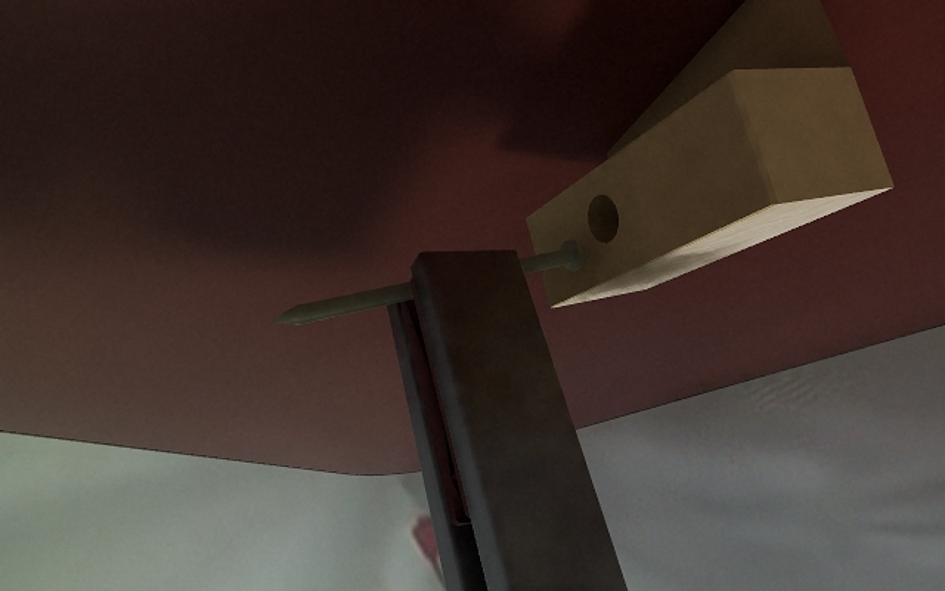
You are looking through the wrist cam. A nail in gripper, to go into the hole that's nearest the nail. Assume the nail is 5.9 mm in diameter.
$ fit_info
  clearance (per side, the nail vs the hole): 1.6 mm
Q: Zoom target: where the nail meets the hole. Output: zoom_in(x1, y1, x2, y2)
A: zoom_in(500, 180, 680, 360)
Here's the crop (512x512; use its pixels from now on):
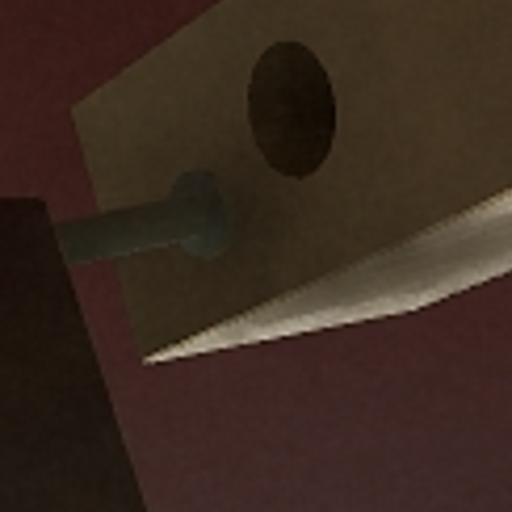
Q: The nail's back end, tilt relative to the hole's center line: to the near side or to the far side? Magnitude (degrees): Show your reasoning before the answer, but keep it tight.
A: Leading end at [207, 212]
10 mm back along its center line: [89, 238]
If it were straight, that would be at [82, 232]
The difference has a component of 5.8 px to the near side
At about 8.2 px/mm, that's 5.8 / 8.2 = 0.7 mm
Its back end leans asin(0.7 / 10) = 4° that way, so its leading end points to the far side
Answer: near side, 4 degrees
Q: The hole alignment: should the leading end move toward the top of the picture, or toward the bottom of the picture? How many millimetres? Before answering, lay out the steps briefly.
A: Leading end at [207, 212], hole at [290, 109]
Gap along the axis ≈ 3.7 mm
Pushed straight in, it lands at [251, 205]
Its miss has a component of 88.8 px toward the bottom of the picture
Scale that way ≈ 14.98 px/mm
Offset = 88.8 / 14.98 = 5.9 mm
Answer: up, 5.9 mm
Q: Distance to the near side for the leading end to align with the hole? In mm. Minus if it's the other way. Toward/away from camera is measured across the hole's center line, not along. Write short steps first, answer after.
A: Leading end at [207, 212], hole at [290, 109]
Gap along the axis ≈ 3.7 mm
Pushed straight in, it lands at [251, 205]
Its miss has a component of 52.1 px to the far side
Scale that way ≈ 9.22 px/mm
Offset = 52.1 / 9.22 = 5.7 mm
Answer: +5.7
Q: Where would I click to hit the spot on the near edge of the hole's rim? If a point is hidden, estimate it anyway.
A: [335, 101]
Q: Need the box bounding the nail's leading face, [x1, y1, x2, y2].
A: [178, 169, 237, 255]
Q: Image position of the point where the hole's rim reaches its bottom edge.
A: [300, 179]
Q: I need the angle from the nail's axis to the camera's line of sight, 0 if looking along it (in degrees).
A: 51 degrees
